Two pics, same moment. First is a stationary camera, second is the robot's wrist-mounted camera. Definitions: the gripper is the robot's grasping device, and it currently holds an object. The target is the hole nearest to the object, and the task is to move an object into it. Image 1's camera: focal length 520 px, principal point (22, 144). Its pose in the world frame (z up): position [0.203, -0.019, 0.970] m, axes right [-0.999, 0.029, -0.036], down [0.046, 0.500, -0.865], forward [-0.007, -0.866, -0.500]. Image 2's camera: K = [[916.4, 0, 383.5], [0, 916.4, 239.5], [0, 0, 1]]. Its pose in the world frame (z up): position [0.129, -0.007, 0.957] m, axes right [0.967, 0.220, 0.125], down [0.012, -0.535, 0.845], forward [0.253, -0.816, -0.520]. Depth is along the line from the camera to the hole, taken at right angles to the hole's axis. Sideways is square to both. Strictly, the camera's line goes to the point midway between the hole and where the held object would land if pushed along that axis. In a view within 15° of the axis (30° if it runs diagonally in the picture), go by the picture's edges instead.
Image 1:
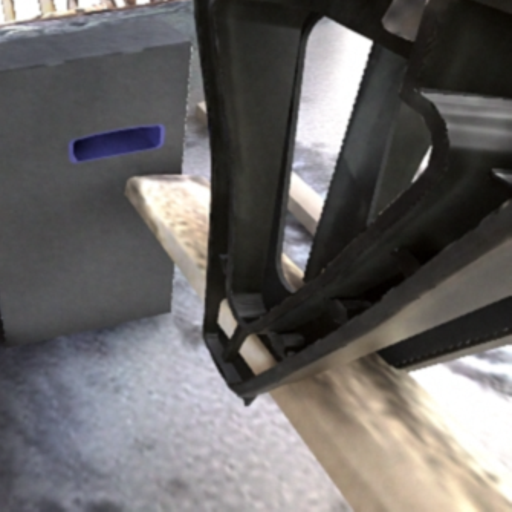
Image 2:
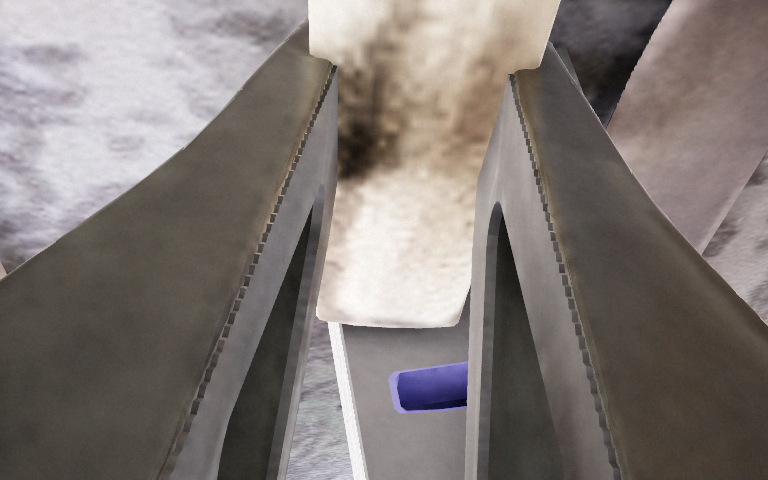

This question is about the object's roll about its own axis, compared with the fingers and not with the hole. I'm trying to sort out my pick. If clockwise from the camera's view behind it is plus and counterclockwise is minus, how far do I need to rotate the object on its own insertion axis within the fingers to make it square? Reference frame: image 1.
3°
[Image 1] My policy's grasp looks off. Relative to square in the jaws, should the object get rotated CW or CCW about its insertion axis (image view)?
CW
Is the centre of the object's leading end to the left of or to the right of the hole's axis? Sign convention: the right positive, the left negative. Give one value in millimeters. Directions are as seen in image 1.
3.5
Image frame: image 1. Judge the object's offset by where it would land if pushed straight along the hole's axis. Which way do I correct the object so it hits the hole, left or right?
left
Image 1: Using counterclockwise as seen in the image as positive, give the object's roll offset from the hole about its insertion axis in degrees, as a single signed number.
-12
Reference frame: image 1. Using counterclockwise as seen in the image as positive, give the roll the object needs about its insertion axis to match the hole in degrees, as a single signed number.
12
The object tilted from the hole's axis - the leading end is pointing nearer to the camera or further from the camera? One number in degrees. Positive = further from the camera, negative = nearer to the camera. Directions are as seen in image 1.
2
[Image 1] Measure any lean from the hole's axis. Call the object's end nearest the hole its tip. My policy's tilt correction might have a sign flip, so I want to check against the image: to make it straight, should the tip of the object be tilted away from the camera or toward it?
The tip should be tilted toward the camera.
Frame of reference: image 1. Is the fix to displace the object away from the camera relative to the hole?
No
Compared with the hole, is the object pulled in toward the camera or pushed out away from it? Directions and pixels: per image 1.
Pushed out
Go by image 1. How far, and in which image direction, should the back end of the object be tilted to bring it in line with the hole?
3° to the left
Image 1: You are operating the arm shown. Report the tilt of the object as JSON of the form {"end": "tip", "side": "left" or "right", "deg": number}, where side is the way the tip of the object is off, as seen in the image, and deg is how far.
{"end": "tip", "side": "left", "deg": 3}
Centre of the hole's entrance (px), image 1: (117, 142)
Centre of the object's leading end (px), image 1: (165, 184)
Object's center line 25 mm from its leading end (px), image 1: (216, 242)
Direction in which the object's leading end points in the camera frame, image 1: [-0.20, -0.43, 0.88]
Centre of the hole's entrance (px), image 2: (470, 383)
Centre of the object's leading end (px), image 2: (387, 309)
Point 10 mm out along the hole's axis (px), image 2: (480, 356)
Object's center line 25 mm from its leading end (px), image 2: (398, 231)
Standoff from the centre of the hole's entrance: 4.9 mm
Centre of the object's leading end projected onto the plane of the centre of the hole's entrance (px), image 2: (385, 323)
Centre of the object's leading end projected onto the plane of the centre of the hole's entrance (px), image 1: (157, 174)
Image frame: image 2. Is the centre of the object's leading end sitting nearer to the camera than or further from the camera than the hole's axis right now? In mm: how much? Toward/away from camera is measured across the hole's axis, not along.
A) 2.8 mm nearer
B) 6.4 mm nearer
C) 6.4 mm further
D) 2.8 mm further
C
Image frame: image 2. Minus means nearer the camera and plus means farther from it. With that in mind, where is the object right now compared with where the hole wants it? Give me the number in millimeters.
+6.4 mm
